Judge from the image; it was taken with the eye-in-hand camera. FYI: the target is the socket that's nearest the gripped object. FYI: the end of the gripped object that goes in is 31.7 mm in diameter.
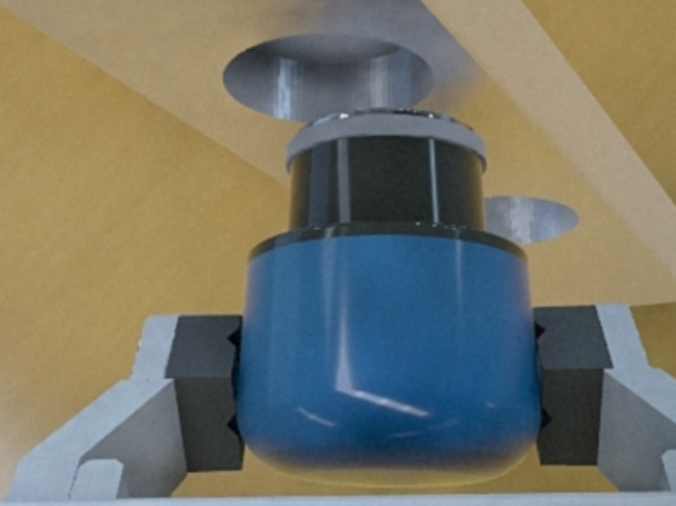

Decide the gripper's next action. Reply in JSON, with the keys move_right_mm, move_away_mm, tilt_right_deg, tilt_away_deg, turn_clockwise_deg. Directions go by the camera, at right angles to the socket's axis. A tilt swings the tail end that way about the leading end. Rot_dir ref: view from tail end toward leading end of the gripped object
{"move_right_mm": -9.0, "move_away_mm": -9.0, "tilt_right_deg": 0, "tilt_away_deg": -1, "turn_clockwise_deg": 0}
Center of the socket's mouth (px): (328, 82)
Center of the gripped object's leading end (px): (385, 141)
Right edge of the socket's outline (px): (434, 82)
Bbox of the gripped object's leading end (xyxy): [293, 105, 479, 172]
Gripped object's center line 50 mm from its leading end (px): (387, 467)
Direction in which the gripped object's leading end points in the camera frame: [0.02, -0.93, 0.38]
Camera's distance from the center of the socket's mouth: 17.9 cm
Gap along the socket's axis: 6.2 mm
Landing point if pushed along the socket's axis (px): (385, 105)
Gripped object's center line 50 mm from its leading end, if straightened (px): (389, 466)
